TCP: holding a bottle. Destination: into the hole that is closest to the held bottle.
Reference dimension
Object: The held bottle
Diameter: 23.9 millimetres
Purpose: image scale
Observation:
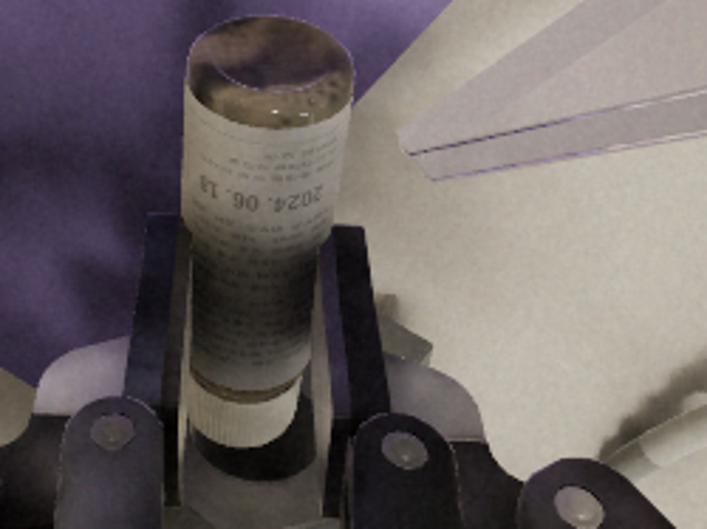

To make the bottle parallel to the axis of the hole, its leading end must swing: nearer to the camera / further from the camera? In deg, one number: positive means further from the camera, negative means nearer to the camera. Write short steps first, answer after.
If it were straight, the bottle would be seen about 43° from end-on
It's seen about 36° from end-on
Its tail end leans 43 - 36 = 7° nearer to the camera, so its leading end points further from the camera
=> -7
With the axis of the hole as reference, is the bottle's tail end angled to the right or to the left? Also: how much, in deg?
0 degrees
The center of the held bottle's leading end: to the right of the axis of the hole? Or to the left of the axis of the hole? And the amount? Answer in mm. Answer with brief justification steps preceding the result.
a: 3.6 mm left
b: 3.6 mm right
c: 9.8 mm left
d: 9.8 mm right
Leading end at (239, 399), hole at (256, 425)
Gap along the axis ≈ 3.8 mm
Pushed straight in, it lands at (237, 414)
Its miss has a component of 19.4 px to the left
Scale that way ≈ 5.4 px/mm
Offset = 19.4 / 5.4 = 3.6 mm
=> a
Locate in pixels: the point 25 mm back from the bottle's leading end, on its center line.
(247, 308)
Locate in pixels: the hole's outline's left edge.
(189, 416)
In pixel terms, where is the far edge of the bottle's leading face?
(243, 353)
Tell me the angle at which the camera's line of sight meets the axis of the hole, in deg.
42
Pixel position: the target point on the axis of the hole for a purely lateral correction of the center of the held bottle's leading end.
(257, 410)
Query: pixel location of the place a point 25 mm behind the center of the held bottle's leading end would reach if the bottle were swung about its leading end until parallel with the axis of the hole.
(247, 295)
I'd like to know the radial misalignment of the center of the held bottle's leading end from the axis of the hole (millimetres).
4.1
